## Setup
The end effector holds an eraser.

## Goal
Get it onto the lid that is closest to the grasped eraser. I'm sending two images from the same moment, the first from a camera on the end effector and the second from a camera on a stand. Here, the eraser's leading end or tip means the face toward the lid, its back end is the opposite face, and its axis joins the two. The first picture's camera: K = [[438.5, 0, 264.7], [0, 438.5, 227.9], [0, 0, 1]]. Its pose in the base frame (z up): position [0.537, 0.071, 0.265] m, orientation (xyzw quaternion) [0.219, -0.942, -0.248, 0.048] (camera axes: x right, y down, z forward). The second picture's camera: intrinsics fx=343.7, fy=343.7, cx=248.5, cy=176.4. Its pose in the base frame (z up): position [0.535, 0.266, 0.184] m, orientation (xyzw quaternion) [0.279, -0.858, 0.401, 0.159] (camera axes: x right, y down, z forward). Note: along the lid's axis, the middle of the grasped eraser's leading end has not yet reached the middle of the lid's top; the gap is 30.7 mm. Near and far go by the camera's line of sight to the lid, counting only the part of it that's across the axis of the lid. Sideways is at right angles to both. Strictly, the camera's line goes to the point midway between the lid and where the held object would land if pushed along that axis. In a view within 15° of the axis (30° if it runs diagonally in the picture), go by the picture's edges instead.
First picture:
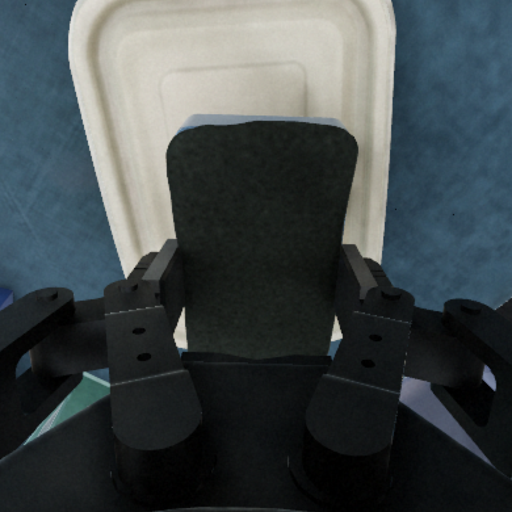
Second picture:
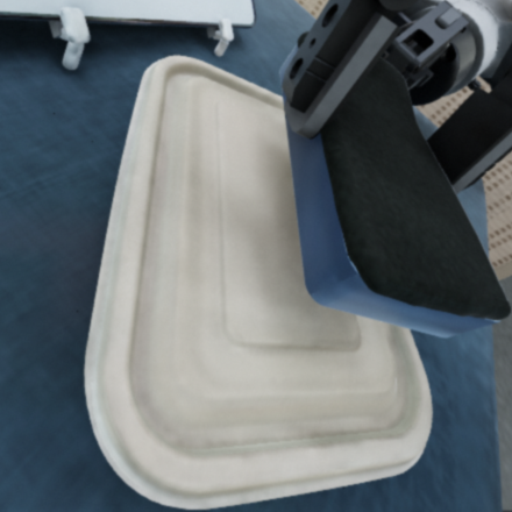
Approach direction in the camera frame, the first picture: [0.02, -0.49, 0.87]

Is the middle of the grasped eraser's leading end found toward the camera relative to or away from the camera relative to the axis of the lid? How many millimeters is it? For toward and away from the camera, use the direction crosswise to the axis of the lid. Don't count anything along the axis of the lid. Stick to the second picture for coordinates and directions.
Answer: 1.1 mm away

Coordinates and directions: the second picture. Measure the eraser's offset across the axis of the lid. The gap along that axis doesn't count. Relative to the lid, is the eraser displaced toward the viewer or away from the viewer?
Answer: Away from the viewer
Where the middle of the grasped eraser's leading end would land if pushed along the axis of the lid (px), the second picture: (297, 218)
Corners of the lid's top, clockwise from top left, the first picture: (154, 70), (305, 61), (309, 304), (196, 309)
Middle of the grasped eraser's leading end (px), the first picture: (260, 253)
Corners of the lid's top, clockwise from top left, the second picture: (215, 95), (306, 132), (370, 352), (224, 341)
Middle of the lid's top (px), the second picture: (279, 201)
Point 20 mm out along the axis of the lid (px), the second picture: (307, 172)
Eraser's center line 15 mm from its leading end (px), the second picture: (377, 148)
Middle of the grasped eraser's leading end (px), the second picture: (346, 174)
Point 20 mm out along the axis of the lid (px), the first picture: (239, 226)
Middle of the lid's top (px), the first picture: (242, 204)
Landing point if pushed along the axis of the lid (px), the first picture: (262, 216)

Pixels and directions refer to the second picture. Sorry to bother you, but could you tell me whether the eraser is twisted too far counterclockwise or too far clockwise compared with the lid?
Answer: Clockwise
